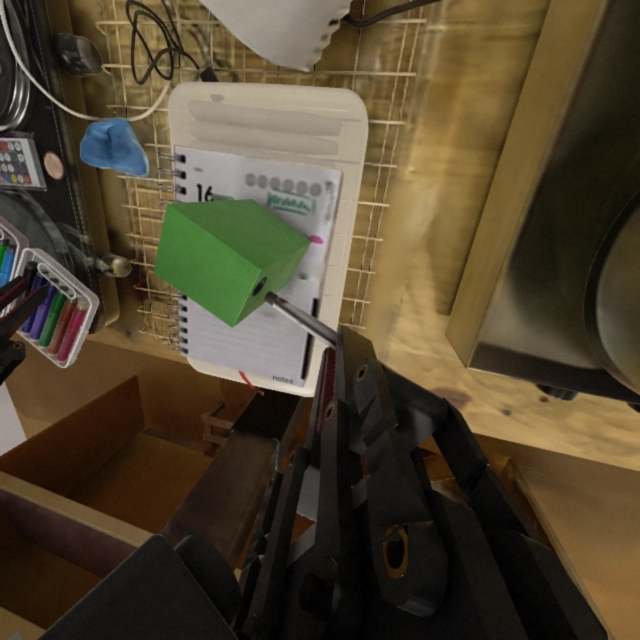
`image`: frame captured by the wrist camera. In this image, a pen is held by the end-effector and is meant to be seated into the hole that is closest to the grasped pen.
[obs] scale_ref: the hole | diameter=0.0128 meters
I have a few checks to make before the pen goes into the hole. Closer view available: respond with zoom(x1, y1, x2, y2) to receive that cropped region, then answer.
zoom(230, 240, 330, 340)
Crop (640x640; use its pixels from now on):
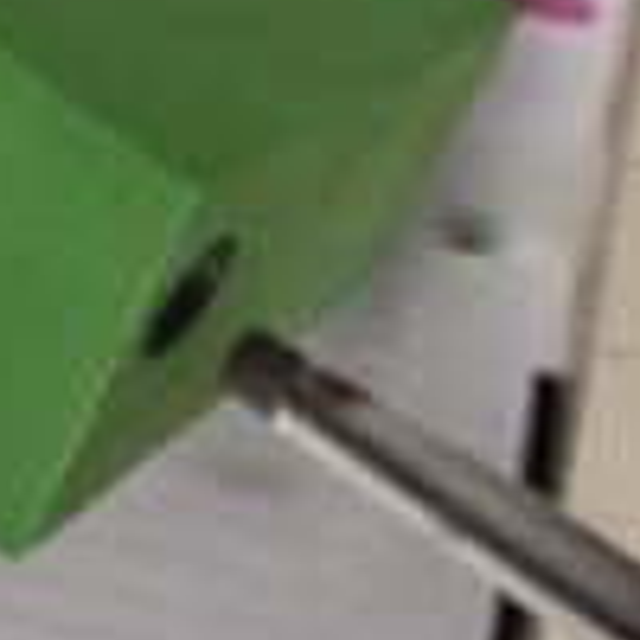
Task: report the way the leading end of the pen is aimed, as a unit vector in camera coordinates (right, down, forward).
[-0.83, -0.55, 0.00]
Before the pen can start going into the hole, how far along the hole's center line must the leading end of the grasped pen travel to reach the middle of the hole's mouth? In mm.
5.5 mm
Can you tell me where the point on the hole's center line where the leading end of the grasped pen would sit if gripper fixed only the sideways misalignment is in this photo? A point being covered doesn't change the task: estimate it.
[236, 331]
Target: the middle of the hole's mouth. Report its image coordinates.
[190, 299]
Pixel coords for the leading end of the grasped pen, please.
[236, 353]
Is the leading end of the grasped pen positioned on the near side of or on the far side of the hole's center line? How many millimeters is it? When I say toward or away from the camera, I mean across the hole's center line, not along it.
Unclear from this view: somewhere between 2.0 mm to the far side and 13.0 mm to the far side. I'd look again from closer, or from another side.
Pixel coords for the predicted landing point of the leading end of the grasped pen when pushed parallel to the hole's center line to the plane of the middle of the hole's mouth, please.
[191, 321]
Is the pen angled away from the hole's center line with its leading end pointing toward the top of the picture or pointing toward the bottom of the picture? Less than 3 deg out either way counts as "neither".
neither
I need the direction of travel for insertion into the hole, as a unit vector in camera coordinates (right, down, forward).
[-0.82, -0.58, -0.02]
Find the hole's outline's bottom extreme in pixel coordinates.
[151, 353]
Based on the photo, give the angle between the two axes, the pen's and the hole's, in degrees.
2
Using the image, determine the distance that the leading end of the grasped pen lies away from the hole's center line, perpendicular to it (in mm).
6.3
